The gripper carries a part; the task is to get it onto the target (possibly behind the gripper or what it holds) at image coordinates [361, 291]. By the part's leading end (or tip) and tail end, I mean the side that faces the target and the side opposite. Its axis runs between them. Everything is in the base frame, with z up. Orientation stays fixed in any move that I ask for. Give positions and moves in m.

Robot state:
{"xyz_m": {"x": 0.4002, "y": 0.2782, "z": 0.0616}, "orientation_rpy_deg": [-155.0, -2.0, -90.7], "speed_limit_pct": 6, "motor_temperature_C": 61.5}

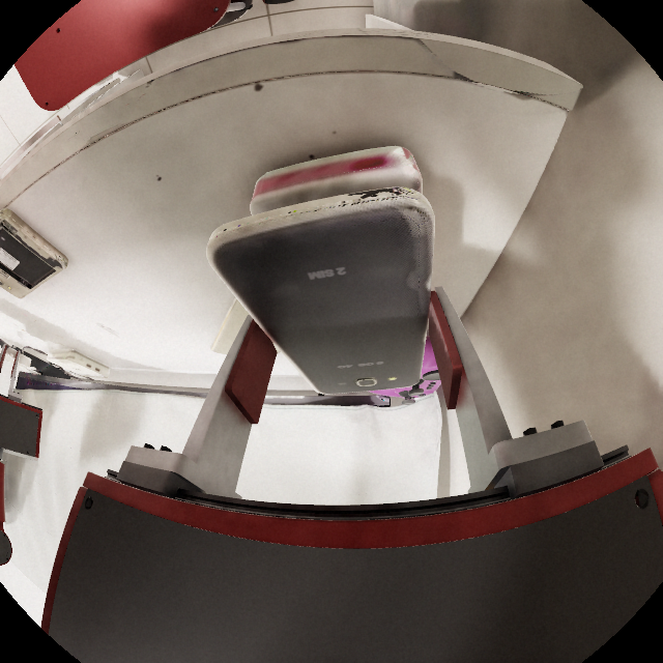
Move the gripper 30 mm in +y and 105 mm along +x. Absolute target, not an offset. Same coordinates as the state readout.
{"x": 0.5052, "y": 0.3082, "z": 0.0616}
